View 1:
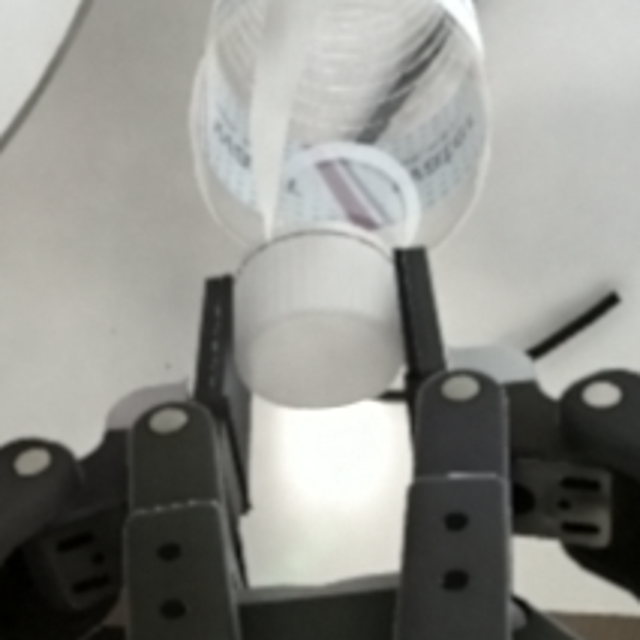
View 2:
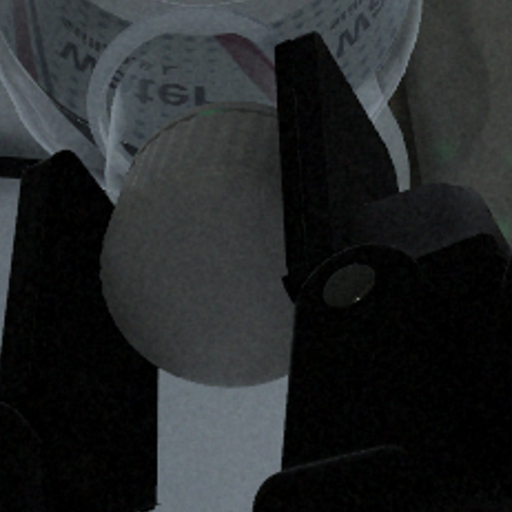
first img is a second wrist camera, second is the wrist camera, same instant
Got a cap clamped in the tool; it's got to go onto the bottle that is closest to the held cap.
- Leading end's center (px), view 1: [316, 279]
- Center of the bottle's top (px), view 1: [342, 267]
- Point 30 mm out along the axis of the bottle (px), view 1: [343, 383]
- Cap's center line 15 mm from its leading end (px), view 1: [319, 349]
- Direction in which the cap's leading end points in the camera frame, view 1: [-0.11, -0.76, 0.64]
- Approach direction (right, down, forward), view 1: [-0.08, -0.62, 0.78]
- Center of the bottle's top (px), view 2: [198, 182]
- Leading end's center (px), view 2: [240, 211]
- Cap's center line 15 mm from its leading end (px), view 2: [226, 270]
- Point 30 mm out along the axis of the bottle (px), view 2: [197, 342]
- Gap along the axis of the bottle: 5.9 mm
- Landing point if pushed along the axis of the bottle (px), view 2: [239, 183]
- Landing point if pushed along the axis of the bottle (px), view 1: [316, 258]
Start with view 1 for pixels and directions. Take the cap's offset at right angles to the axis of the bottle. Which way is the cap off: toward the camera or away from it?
Toward the camera, 1.8 mm.
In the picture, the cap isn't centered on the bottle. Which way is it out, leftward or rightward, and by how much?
Leftward, 4.5 mm
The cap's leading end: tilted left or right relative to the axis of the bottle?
Left
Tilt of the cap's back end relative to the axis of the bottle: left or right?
Right
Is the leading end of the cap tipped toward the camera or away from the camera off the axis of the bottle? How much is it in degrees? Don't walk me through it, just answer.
Toward, 11 degrees
